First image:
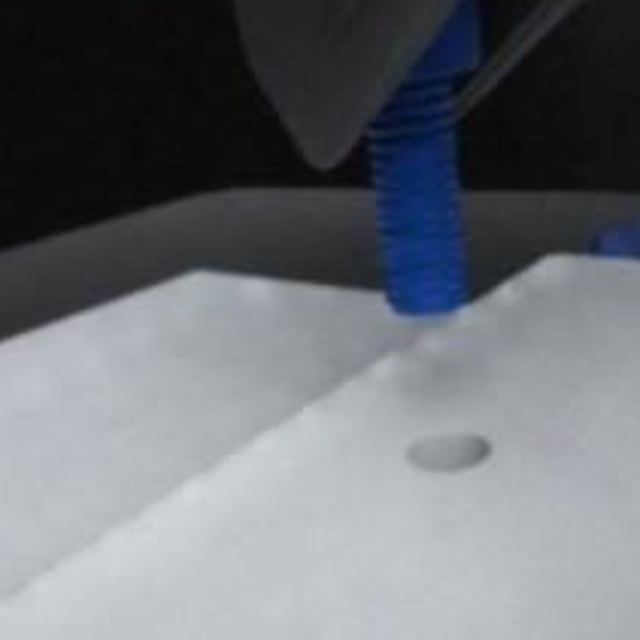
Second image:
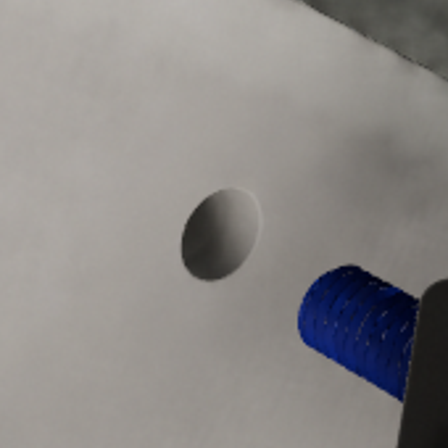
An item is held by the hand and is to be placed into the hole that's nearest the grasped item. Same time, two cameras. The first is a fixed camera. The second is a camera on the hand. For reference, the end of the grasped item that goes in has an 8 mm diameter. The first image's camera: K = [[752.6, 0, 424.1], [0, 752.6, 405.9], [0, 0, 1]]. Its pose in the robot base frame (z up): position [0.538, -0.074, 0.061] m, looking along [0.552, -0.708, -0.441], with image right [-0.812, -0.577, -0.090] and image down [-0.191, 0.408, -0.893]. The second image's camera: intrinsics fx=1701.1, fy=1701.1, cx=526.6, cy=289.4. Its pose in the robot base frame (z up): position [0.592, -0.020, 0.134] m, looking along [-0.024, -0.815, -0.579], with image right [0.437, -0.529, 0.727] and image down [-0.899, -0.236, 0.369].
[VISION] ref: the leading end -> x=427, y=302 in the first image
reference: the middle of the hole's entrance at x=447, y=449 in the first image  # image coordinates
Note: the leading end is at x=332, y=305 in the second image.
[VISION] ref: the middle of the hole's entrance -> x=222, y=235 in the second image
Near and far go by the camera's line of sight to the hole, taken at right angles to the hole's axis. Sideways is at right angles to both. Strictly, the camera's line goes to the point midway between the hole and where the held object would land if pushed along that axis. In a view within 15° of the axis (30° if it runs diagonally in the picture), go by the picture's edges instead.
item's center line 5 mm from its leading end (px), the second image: x=371, y=328
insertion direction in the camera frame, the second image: [-0.73, -0.37, 0.58]
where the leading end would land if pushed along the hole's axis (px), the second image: x=206, y=234
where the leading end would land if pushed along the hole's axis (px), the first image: x=442, y=457
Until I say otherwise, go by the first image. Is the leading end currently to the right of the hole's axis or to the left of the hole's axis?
left
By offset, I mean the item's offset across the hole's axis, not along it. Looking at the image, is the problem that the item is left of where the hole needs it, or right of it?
It's left of it.
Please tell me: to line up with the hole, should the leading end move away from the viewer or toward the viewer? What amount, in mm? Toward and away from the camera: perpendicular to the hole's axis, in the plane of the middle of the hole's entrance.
1.8 mm away
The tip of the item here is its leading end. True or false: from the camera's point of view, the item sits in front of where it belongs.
True
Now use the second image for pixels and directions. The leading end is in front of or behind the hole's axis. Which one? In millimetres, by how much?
1.8 mm in front
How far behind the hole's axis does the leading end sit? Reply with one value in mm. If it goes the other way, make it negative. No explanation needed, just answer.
-1.8
